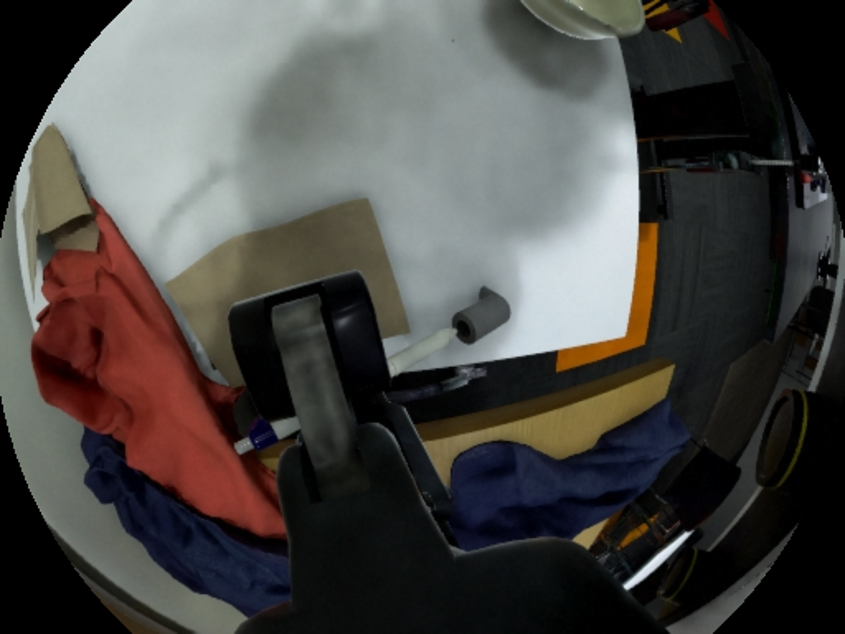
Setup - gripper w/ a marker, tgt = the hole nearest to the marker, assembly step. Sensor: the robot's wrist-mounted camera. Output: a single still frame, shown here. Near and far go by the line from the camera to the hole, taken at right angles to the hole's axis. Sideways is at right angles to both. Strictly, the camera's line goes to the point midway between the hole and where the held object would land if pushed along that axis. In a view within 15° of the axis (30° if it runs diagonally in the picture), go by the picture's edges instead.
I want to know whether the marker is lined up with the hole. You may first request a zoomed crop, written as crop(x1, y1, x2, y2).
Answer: crop(390, 270, 560, 440)
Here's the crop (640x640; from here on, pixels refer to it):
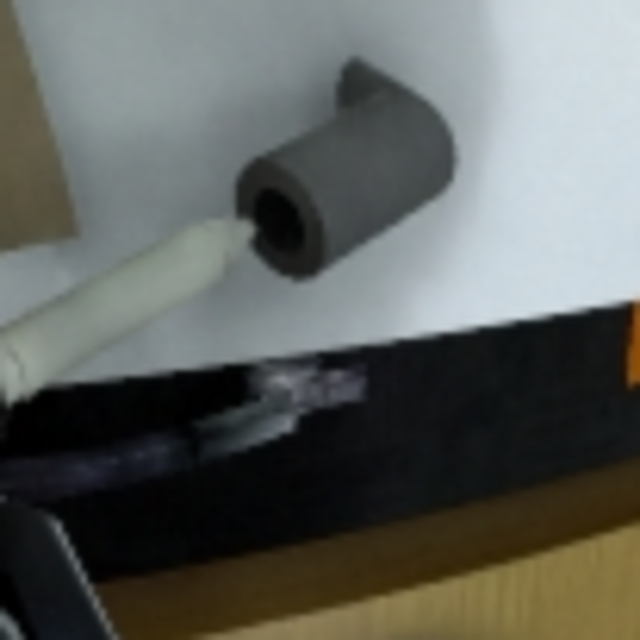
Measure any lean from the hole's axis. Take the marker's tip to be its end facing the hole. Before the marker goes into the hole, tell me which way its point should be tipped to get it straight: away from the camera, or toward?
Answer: Toward
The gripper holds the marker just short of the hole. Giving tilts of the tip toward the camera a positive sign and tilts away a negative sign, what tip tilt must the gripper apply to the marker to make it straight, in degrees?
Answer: +4°
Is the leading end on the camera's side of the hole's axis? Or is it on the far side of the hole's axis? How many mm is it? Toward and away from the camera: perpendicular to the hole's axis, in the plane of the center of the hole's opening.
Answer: 2 mm to the far side
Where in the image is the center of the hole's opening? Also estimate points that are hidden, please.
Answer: [278, 221]
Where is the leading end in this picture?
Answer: [249, 226]
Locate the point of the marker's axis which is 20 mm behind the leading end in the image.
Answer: [164, 275]
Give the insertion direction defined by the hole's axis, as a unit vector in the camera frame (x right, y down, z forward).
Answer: [0.77, -0.37, 0.52]
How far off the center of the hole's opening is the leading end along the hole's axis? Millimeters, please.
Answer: 4 mm
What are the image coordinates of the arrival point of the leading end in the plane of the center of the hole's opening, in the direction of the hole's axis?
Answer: [267, 216]
